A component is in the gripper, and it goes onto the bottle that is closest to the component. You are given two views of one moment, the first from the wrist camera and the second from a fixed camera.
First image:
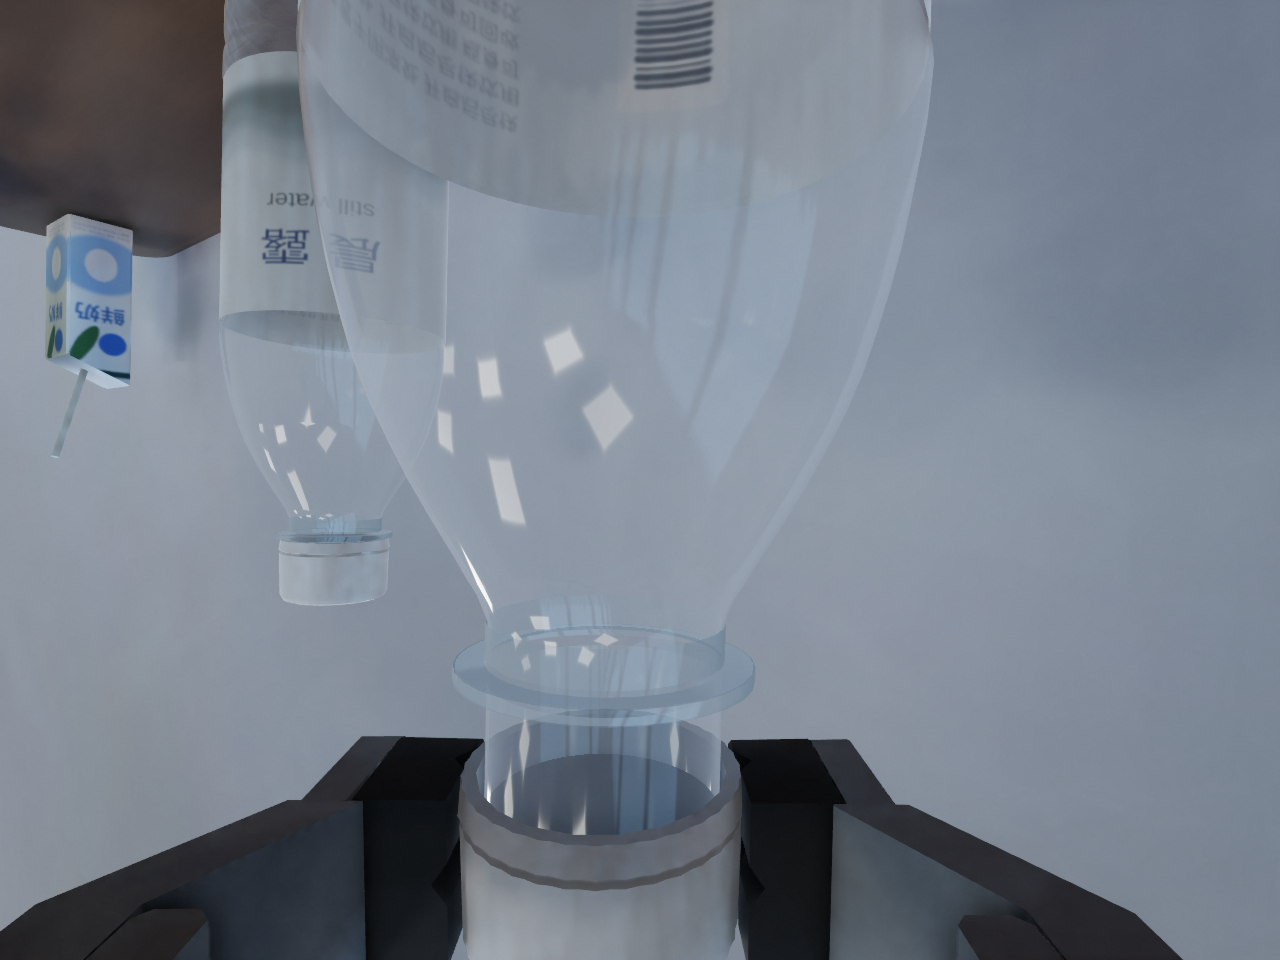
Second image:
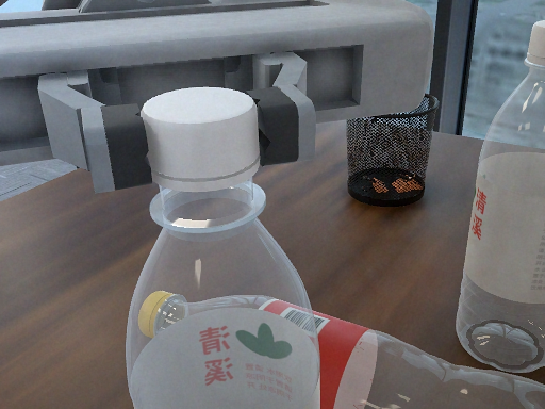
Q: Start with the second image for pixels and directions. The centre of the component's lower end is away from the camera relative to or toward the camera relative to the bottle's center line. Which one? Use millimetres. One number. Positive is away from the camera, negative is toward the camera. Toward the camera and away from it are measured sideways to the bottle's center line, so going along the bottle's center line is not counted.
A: 0

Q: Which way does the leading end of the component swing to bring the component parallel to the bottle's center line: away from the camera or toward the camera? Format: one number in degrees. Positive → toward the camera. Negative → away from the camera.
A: 2

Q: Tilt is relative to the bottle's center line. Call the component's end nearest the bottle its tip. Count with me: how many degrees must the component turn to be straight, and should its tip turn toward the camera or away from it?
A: 2 degrees, toward the camera.
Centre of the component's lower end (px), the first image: (602, 763)
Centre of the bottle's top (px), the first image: (605, 675)
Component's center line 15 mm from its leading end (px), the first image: (601, 892)
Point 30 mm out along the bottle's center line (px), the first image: (599, 940)
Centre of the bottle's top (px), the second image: (207, 198)
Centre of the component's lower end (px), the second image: (203, 166)
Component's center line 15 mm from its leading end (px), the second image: (199, 114)
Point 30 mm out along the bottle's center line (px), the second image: (196, 95)
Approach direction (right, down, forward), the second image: [0.04, 0.89, 0.46]
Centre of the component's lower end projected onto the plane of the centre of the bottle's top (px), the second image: (207, 197)
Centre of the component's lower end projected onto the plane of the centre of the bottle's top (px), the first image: (604, 675)

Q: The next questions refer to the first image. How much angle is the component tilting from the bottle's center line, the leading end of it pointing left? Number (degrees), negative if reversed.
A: 1
